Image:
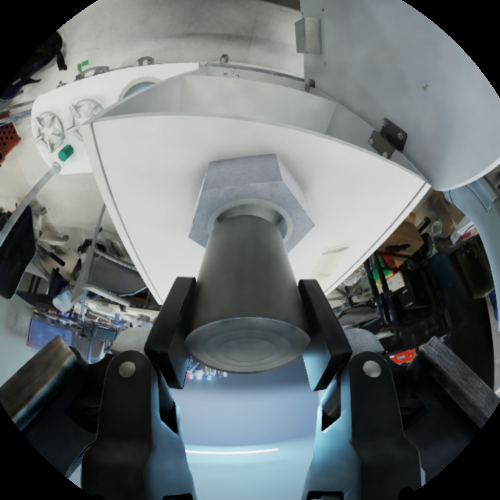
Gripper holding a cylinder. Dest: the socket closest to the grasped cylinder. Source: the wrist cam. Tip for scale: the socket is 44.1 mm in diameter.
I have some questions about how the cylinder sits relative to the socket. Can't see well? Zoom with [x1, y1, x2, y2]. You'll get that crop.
[130, 190, 370, 430]
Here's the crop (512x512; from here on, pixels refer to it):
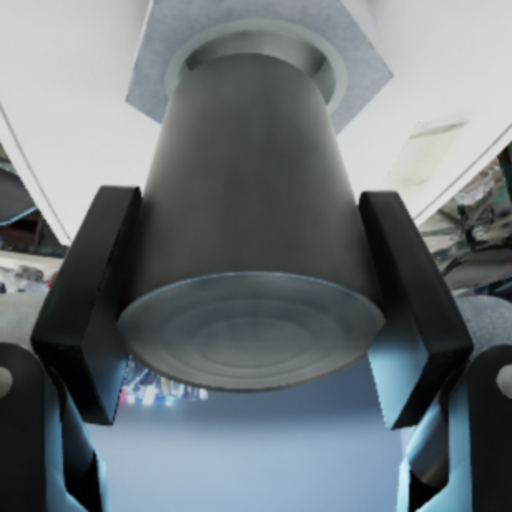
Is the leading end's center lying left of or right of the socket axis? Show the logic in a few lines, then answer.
Leading end at (246, 124), socket at (256, 89)
Gap along the axis ≈ 11.3 mm
Pushed straight in, it lands at (246, 91)
Its miss has a component of 10.2 px left
Scale that way ≈ 3.6 px/mm
Offset = 10.2 / 3.6 = 2.8 mm
Final answer: Left
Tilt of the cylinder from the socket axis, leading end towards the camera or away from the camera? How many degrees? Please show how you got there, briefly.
If it were straight, the cylinder would be seen about 54° from end-on
It's seen about 35° from end-on
Its back end leans 54 - 35 = 19° towards the camera, so its leading end points away from the camera
Final answer: 19° away
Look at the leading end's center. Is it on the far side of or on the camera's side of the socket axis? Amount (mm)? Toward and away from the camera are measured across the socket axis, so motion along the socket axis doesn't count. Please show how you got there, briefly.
Leading end at (246, 124), socket at (256, 89)
Gap along the axis ≈ 11.3 mm
Pushed straight in, it lands at (246, 91)
Its miss has a component of 2.0 px away from the camera
Scale that way ≈ 2.35 px/mm
Offset = 2.0 / 2.35 = 0.9 mm
Final answer: 0.9 mm to the far side
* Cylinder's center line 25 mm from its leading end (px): (247, 190)
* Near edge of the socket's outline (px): (256, 29)
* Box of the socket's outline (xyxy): [176, 29, 335, 135]
